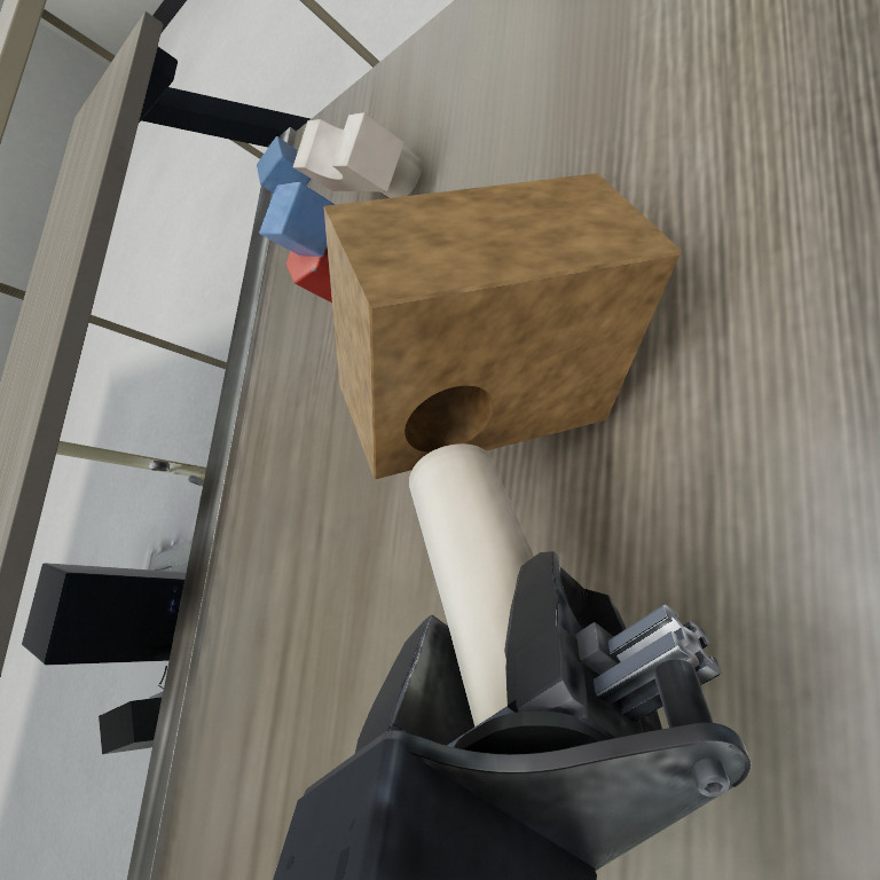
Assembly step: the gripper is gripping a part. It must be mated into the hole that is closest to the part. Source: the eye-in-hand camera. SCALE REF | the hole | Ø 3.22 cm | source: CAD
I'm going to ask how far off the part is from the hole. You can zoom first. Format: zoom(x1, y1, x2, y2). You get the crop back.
zoom(200, 280, 610, 690)
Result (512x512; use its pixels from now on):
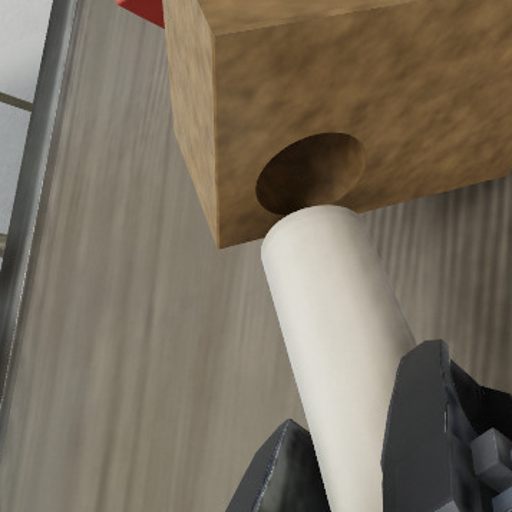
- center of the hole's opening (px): [312, 176]
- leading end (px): [313, 242]
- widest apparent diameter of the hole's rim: 119 px
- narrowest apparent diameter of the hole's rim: 71 px
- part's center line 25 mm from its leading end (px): [339, 315]
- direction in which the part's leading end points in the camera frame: [-0.24, -0.68, 0.69]
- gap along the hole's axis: 13 mm
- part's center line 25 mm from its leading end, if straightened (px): [350, 319]
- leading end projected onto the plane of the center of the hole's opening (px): [297, 207]
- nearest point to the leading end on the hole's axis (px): [330, 211]

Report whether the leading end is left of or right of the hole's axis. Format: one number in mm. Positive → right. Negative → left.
-8

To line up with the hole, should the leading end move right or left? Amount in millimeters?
right, 8 mm

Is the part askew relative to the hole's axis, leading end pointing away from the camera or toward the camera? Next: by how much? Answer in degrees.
away, 8.7 degrees

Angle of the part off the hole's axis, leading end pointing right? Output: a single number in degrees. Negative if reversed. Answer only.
+4.4

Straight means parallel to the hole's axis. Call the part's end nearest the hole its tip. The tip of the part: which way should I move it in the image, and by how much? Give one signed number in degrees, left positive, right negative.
4.4°

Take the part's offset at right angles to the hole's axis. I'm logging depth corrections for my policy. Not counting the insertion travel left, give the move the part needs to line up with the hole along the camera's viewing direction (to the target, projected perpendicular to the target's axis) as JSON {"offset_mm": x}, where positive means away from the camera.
{"offset_mm": -10}

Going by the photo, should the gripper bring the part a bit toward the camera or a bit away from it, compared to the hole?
A bit toward the camera, 10 mm.
